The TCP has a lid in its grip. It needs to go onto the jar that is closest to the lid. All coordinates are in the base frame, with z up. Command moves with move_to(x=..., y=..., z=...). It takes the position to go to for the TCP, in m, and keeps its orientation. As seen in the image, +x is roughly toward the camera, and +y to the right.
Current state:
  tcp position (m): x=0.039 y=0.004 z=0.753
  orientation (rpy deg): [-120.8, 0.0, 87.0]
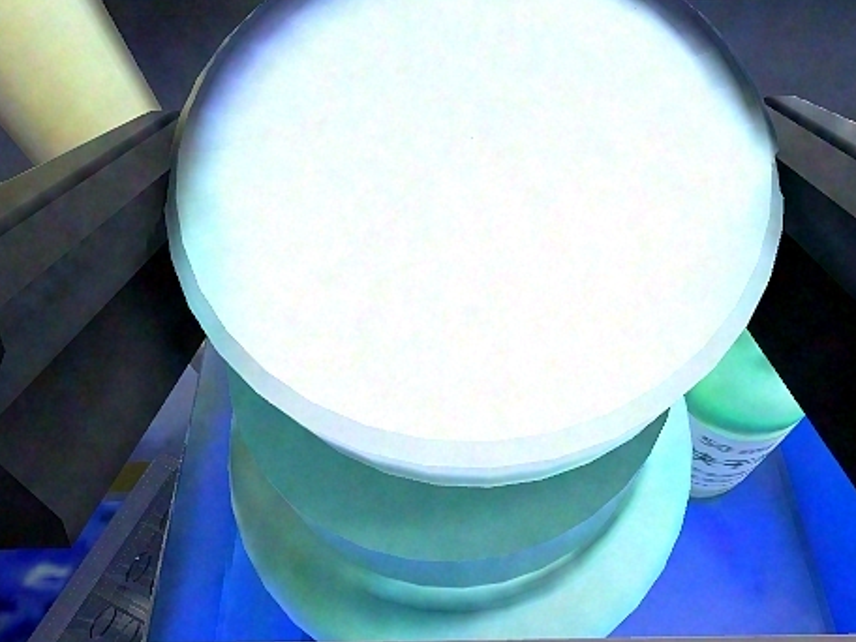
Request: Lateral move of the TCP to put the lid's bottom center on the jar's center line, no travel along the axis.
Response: move_to(x=0.048, y=0.000, z=0.753)
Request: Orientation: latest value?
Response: [-120.8, 0.0, 87.0]
